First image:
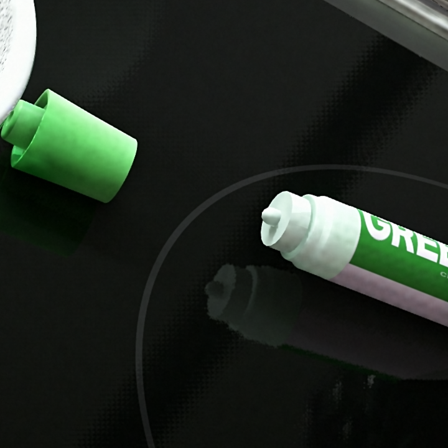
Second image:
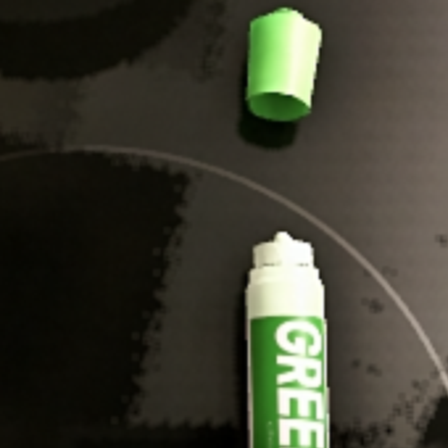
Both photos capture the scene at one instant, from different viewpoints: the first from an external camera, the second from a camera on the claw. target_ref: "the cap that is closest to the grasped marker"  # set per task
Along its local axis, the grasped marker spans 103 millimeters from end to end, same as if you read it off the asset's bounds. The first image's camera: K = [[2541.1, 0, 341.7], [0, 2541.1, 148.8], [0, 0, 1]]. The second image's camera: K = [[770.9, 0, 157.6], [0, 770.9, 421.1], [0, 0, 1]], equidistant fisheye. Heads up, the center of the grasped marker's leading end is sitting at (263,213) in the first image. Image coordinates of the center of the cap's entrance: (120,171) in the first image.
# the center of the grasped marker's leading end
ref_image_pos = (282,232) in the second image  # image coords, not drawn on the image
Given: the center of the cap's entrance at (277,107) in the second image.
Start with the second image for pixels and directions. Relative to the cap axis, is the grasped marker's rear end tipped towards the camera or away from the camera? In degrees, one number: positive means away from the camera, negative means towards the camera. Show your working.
If it were straight, the grasped marker would be seen about 72° from end-on
It's seen about 75° from end-on
Its rear end leans 75 - 72 = 3° away from the camera, so its leading end points towards the camera
Answer: 3

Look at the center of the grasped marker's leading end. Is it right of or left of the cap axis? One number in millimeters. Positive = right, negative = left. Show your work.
Leading end at (282,232), cap at (277,107)
Gap along the axis ≈ 34.6 mm
Pushed straight in, it lands at (295,103)
Its miss has a component of 17.7 px right
Scale that way ≈ 4.02 px/mm
Offset = 17.7 / 4.02 = 4.4 mm
Answer: 4.4

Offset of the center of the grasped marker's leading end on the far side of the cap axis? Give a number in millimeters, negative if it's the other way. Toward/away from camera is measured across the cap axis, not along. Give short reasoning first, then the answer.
The second image: leading end at (282,232), cap at (277,107)
The first image: leading end at (263,213), cap at (120,171)
Let g be the gap along the axis, d the offset away from the second image's camera, and s the offset to the right in the second image
s ≈ 4.4 mm
In the second image it looks 29.1 mm out along the axis: 0.89 g + 0.46 d - 0.01 s = 29.1
In the first image it looks -5.5 mm across the axis (down is positive): 0.72 d - 0.7 s = -5.5
Solving: g = 34.5 mm, d = -3.4 mm
Answer: -3.4

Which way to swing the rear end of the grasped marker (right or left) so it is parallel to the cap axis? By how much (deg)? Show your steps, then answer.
Leading end at (282,232)
30 mm back along its center line: (287,359)
If it were straight, that would be at (266,357)
The difference has a component of 20.5 px right
At about 4.38 px/mm, that's 20.5 / 4.38 = 4.7 mm
Its rear end leans asin(4.7 / 30) = 9° that way, so its leading end points left
Answer: left, 9°
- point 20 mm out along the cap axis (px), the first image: (197,208)
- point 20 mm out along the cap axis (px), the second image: (269,178)
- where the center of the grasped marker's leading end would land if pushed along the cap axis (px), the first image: (130,149)
